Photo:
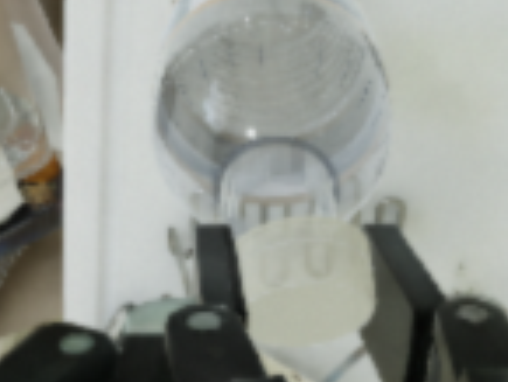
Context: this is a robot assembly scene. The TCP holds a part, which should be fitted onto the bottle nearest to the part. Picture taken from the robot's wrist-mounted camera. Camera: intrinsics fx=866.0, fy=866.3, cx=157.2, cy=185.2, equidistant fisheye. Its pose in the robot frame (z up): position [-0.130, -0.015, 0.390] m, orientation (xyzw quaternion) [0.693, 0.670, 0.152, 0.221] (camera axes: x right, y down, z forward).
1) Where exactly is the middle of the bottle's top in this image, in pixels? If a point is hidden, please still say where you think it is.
[277, 220]
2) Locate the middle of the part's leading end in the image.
[298, 256]
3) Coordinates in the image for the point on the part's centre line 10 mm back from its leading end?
[303, 302]
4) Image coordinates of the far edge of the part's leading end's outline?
[298, 291]
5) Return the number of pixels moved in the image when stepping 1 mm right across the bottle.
4.7
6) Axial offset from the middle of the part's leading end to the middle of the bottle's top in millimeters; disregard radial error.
17.6 mm
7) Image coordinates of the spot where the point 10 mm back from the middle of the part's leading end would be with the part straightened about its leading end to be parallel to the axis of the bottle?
[300, 288]
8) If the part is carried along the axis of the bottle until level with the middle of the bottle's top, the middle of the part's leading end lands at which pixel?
[293, 207]
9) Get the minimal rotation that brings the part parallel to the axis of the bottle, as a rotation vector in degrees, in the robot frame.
[4, -23, 0]
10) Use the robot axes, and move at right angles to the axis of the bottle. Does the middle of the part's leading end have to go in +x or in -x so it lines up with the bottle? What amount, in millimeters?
3.2 mm +x
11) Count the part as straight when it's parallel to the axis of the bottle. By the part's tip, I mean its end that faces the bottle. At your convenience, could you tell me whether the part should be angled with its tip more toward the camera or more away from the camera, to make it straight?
Away
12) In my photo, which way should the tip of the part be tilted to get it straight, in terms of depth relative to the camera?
Away from the camera
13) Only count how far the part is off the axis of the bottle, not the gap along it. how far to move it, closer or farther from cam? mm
farther, 2.9 mm
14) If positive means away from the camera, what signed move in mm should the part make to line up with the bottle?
+2.9 mm
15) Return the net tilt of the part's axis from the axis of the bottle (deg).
23
